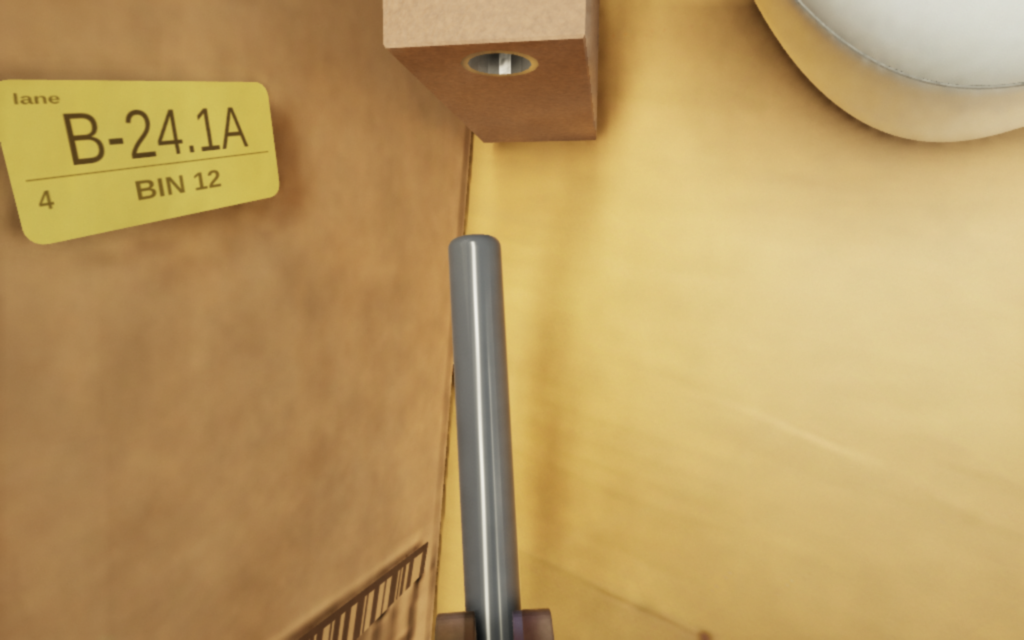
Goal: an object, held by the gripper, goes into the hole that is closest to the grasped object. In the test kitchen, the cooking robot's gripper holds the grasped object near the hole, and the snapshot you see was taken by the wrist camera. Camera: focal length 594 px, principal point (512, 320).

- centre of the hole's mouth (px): (499, 64)
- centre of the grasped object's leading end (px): (474, 238)
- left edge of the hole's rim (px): (467, 63)
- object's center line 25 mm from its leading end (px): (480, 359)
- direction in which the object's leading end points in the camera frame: [-0.06, -0.99, 0.10]
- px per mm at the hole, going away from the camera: 1.8
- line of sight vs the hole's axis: 72°
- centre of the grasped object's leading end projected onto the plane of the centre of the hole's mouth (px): (474, 75)
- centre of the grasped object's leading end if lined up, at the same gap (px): (498, 237)
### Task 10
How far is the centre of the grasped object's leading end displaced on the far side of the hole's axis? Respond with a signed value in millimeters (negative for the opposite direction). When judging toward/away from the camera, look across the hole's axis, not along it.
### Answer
7
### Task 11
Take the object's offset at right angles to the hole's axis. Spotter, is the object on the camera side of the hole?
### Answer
No
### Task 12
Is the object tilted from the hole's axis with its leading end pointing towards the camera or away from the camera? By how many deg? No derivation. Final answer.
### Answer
11° away
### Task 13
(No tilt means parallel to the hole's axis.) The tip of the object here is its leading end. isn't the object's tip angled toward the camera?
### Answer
no
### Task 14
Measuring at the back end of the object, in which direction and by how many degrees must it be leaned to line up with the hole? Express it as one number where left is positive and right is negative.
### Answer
+3°
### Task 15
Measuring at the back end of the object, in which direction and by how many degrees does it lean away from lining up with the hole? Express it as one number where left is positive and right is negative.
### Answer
-3°
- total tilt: 12°
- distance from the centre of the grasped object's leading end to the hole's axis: 8 mm
